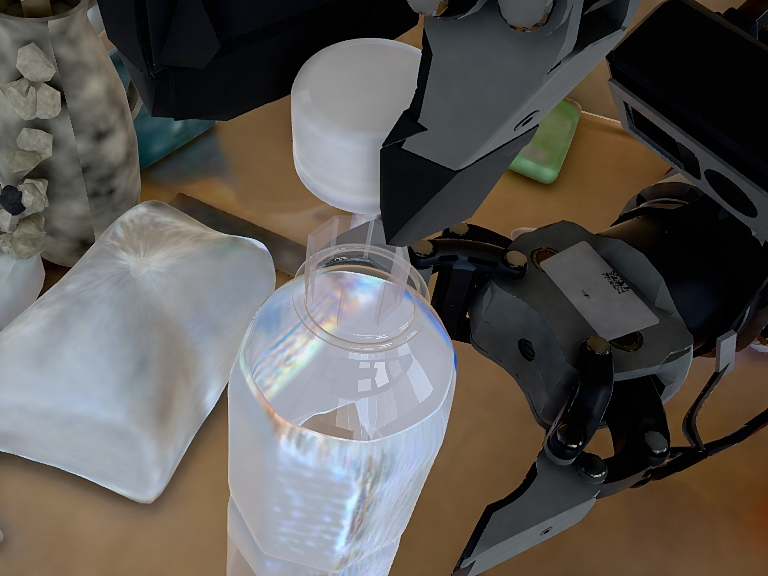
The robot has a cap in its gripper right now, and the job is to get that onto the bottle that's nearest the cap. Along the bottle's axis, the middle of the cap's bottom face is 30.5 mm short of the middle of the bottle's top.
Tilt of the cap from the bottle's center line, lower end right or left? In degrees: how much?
Right, 5°
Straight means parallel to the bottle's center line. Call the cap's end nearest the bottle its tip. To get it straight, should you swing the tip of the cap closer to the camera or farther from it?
closer
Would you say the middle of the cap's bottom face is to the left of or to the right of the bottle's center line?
Left
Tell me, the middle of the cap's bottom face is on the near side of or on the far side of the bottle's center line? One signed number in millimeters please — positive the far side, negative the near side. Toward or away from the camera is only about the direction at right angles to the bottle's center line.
-4.4
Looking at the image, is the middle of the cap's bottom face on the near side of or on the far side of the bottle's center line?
Near side
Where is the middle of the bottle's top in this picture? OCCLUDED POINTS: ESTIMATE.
(359, 250)
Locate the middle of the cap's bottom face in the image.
(371, 156)
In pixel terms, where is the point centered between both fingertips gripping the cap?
(352, 171)
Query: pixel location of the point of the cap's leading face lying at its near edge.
(361, 215)
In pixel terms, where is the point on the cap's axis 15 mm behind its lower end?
(372, 96)
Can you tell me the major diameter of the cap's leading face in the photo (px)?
154 px
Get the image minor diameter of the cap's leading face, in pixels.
112 px
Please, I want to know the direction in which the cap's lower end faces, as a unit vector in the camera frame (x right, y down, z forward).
[-0.04, 0.56, 0.83]
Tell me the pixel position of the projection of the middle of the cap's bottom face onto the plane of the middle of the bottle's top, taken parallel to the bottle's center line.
(353, 263)
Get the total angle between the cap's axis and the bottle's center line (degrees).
10°
